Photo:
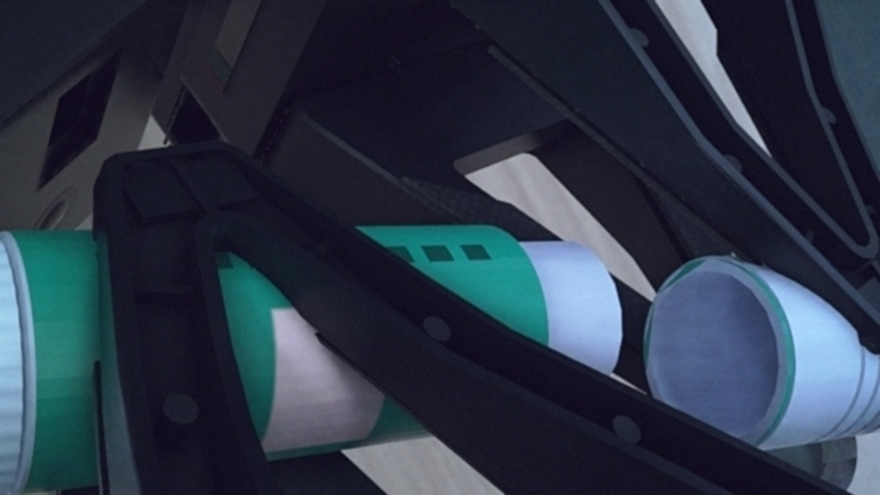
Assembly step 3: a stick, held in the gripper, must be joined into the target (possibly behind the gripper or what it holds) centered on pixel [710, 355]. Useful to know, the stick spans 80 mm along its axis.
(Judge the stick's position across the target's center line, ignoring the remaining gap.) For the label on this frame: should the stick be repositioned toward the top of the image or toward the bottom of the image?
Bottom
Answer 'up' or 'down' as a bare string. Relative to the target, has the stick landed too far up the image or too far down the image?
up
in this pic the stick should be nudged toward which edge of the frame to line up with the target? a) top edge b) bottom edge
b
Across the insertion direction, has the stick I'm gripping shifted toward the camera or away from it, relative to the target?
It has shifted away from the camera.
